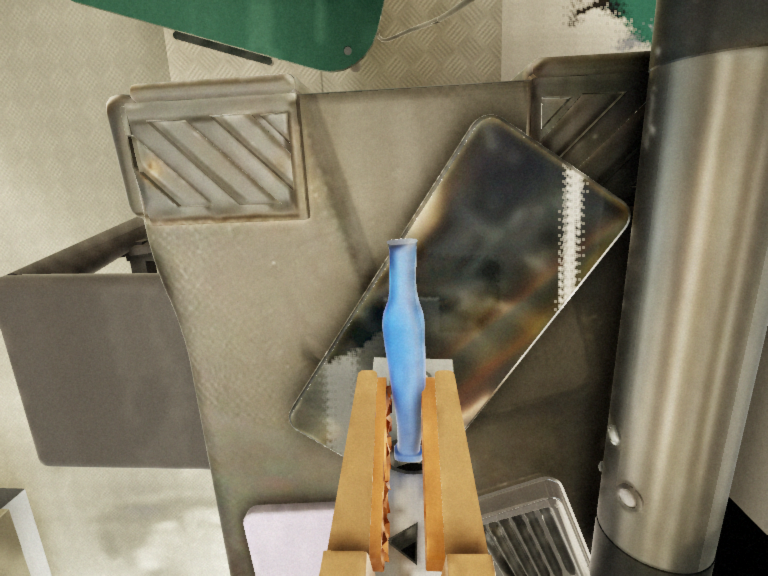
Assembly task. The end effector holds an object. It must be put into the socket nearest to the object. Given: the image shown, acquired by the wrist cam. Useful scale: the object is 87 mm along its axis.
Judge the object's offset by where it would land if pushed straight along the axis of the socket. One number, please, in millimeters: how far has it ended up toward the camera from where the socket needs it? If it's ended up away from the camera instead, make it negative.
+1.7 mm

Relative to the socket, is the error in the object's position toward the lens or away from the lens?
Toward the lens

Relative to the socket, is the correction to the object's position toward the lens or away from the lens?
Away from the lens

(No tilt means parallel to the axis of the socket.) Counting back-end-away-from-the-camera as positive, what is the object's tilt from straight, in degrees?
2 degrees

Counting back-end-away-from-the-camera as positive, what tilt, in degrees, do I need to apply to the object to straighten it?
-2 degrees

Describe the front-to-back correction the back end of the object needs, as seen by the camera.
Leaning toward the camera
